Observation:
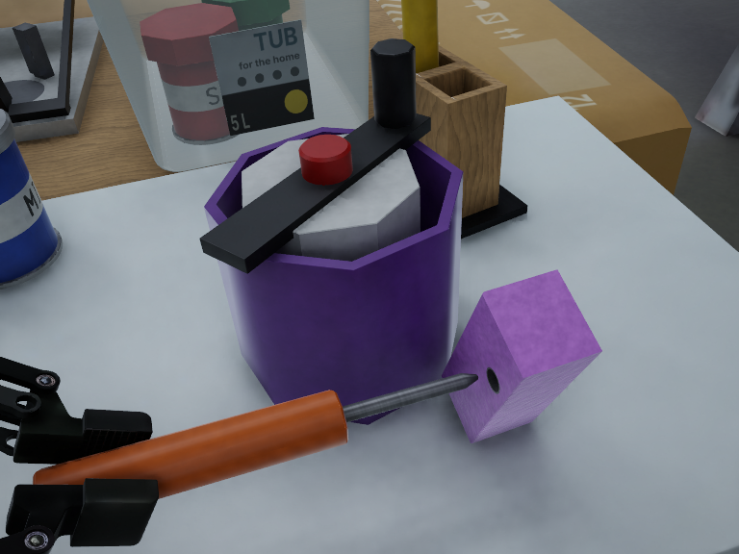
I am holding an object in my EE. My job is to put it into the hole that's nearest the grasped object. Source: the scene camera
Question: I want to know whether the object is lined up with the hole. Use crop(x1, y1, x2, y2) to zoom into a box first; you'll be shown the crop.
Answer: crop(400, 300, 530, 430)
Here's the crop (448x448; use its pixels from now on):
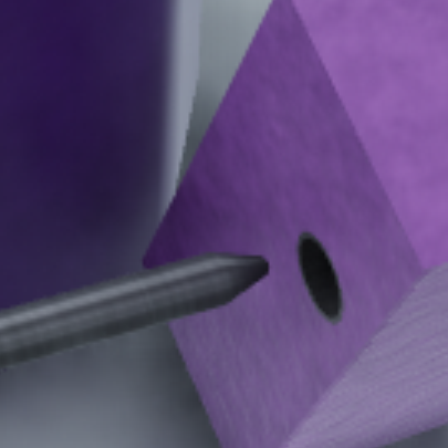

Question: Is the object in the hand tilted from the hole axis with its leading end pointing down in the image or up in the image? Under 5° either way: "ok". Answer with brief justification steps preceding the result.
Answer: Leading end at [266, 264]
20 mm back along its center line: [63, 322]
If it were straight, that would be at [65, 332]
The difference has a component of 10.1 px up in the image
At about 11.39 px/mm, that's 10.1 / 11.39 = 0.9 mm
Its back end leans asin(0.9 / 20) = 3° that way, so its leading end points down in the image
Answer: ok

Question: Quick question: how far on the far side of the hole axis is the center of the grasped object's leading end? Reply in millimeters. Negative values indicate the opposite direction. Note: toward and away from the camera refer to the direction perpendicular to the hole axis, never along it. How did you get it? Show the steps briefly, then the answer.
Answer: Leading end at [266, 264], hole at [319, 277]
Gap along the axis ≈ 2.5 mm
Pushed straight in, it lands at [291, 256]
Its miss has a component of 19.1 px farther from the camera
Scale that way ≈ 3.86 px/mm
Offset = 19.1 / 3.86 = 4.9 mm
Answer: 4.9
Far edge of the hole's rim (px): [306, 282]
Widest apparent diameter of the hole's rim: 85 px
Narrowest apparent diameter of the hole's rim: 29 px
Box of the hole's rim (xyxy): [300, 237, 340, 317]
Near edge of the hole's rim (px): [334, 273]
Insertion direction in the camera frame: [0.93, -0.27, 0.23]
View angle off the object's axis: 70°
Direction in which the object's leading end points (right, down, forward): [0.95, -0.22, 0.24]
